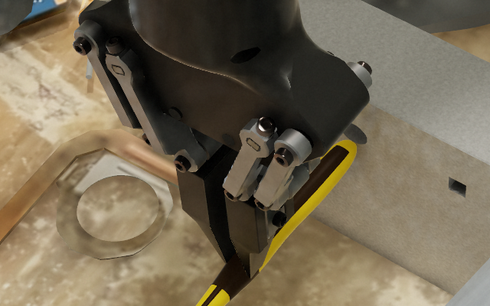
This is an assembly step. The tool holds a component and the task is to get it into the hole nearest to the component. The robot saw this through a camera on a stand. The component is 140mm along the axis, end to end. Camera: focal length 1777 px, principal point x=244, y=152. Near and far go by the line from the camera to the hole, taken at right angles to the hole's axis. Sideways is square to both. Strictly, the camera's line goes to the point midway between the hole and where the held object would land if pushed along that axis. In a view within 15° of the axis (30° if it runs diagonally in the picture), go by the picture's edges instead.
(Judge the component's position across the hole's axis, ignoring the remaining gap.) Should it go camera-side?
Yes.
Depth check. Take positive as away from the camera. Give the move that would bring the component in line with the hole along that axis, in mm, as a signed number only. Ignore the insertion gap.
-4.6
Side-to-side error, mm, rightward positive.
2.1 mm
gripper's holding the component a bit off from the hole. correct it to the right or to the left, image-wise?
to the left
